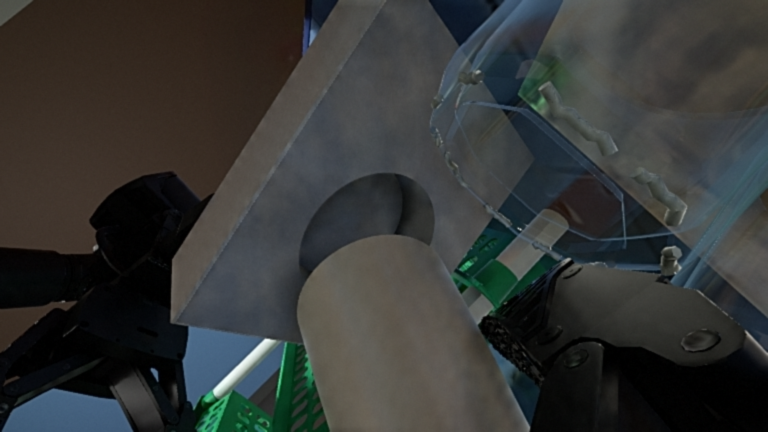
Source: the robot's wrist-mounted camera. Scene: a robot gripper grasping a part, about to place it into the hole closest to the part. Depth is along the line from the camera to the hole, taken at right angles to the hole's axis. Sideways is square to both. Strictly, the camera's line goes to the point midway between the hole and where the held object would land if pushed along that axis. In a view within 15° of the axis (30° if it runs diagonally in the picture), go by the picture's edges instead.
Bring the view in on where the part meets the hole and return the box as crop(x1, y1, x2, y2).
crop(230, 12, 650, 432)
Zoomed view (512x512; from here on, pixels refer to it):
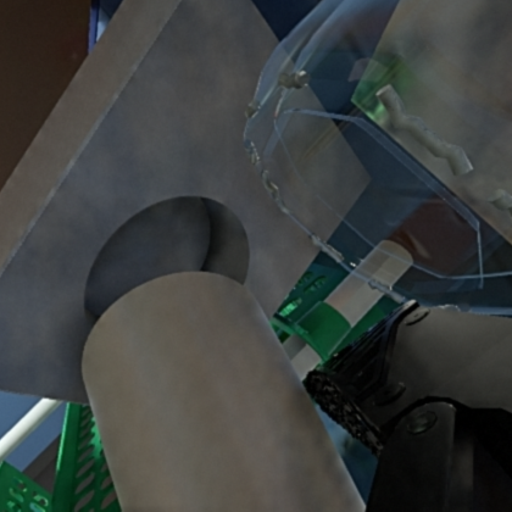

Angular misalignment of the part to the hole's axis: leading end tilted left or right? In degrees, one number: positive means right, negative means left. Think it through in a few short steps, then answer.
Leading end at (179, 353)
50 mm back along its center line: (228, 471)
If it were straight, that would be at (261, 459)
The difference has a component of 31.6 px left
At about 3.58 px/mm, that's 31.6 / 3.58 = 8.8 mm
Its tail end leans asin(8.8 / 50) = 10° that way, so its leading end points right
So: 10

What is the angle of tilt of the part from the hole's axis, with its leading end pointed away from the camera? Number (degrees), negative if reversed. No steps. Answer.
8

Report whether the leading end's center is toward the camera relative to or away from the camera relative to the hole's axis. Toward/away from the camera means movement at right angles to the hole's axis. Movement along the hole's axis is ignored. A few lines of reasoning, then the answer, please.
Leading end at (179, 353), hole at (175, 284)
Gap along the axis ≈ 19.3 mm
Pushed straight in, it lands at (157, 325)
Its miss has a component of 18.7 px away from the camera
Scale that way ≈ 1.7 px/mm
Offset = 18.7 / 1.7 = 11.0 mm
So: Away
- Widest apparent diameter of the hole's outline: 187 px
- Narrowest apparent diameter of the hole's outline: 139 px
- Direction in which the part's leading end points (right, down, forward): [-0.30, -0.43, 0.85]
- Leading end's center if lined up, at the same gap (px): (199, 309)
